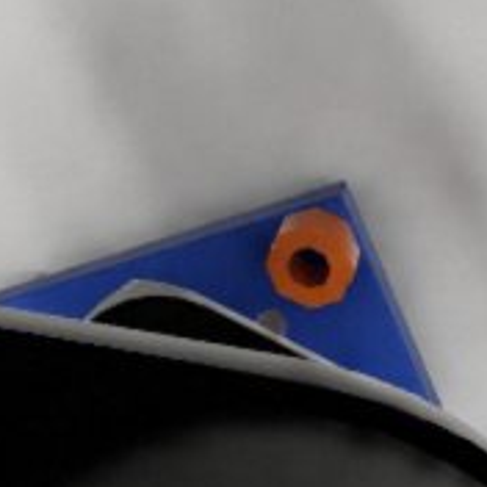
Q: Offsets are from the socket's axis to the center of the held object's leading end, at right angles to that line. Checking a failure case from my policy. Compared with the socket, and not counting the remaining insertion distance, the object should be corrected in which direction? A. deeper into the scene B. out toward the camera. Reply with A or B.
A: B

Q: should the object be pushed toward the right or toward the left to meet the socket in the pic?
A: toward the right
